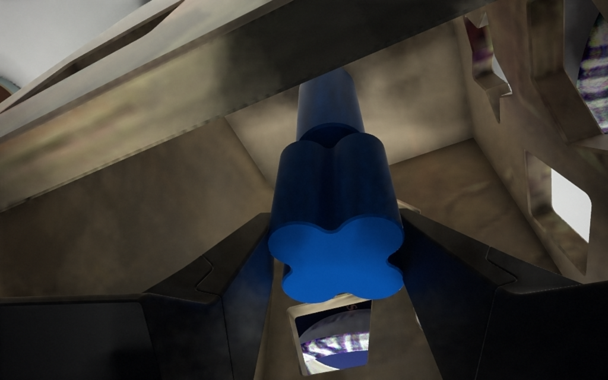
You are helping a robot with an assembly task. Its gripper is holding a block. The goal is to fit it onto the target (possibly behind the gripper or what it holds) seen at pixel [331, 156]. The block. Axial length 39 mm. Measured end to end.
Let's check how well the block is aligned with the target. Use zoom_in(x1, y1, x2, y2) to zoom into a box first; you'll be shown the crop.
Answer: zoom_in(230, 50, 430, 250)
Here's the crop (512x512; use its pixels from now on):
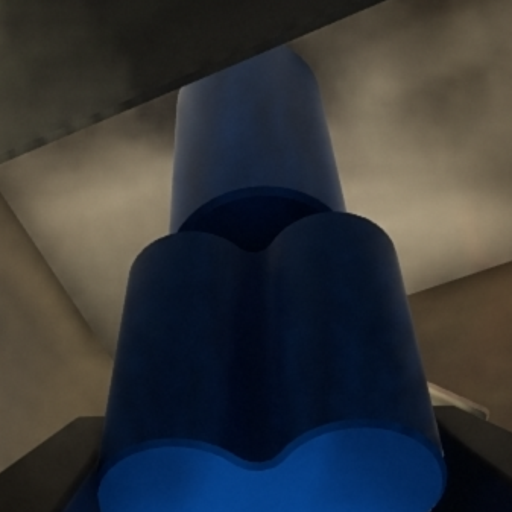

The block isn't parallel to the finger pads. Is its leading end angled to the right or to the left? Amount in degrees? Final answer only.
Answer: 4° right

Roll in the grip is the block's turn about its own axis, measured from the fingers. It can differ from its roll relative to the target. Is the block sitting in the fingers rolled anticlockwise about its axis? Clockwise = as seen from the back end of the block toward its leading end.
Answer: yes

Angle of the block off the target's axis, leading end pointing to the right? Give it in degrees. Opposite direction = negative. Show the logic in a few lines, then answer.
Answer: Leading end at (269, 329)
30 mm back along its center line: (275, 487)
If it were straight, that would be at (282, 489)
The difference has a component of 7.4 px to the left
At about 8.57 px/mm, that's 7.4 / 8.57 = 0.9 mm
Its back end leans asin(0.9 / 30) = 2° that way, so its leading end points to the right
Answer: 2

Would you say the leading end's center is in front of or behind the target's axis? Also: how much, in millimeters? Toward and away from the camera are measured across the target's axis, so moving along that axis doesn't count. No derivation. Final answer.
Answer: 0.5 mm behind

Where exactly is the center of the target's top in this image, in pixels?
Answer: (261, 273)

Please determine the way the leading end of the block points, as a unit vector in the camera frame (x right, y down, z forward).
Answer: [0.04, -0.64, 0.77]

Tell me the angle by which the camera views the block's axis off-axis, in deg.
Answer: 38

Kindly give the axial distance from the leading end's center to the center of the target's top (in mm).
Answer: 13.2

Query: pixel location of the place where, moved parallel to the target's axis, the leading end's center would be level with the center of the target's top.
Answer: (265, 275)

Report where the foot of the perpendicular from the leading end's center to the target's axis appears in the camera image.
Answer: (265, 326)

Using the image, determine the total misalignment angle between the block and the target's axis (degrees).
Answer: 2
